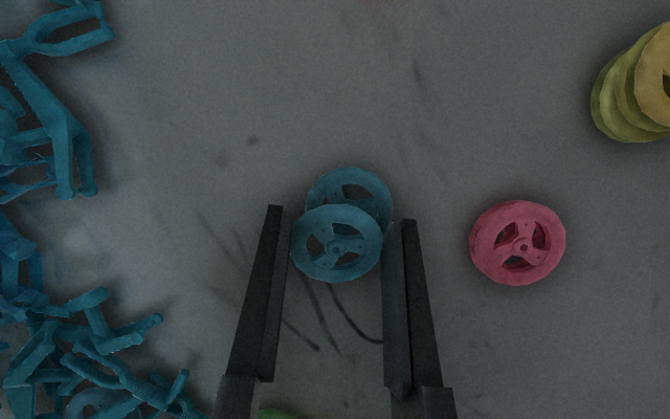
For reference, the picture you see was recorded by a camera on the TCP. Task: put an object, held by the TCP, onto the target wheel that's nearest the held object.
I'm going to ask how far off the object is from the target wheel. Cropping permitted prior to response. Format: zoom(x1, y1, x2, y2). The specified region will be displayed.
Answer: zoom(220, 150, 440, 370)
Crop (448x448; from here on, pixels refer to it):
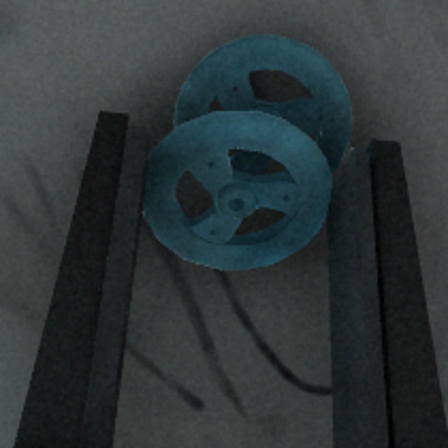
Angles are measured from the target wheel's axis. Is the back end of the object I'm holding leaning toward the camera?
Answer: No.
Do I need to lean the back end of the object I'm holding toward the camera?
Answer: Yes.
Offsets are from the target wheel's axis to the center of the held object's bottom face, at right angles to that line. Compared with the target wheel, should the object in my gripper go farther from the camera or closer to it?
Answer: It should go closer to the camera.
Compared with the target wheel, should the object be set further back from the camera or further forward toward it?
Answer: Further forward
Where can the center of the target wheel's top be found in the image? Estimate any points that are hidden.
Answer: (264, 127)
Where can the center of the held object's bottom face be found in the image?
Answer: (235, 185)
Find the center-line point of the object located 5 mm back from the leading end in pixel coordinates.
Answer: (236, 204)
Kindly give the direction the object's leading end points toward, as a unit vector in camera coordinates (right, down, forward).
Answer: [-0.03, -0.53, 0.85]
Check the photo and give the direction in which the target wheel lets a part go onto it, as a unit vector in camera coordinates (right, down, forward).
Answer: [-0.01, -0.26, 0.97]
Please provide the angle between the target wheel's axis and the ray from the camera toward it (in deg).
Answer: 16 degrees
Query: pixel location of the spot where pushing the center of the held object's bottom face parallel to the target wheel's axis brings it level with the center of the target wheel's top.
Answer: (235, 171)
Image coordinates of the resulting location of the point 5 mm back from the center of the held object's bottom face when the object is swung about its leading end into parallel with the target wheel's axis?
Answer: (236, 196)
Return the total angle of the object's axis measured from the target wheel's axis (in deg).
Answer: 17 degrees
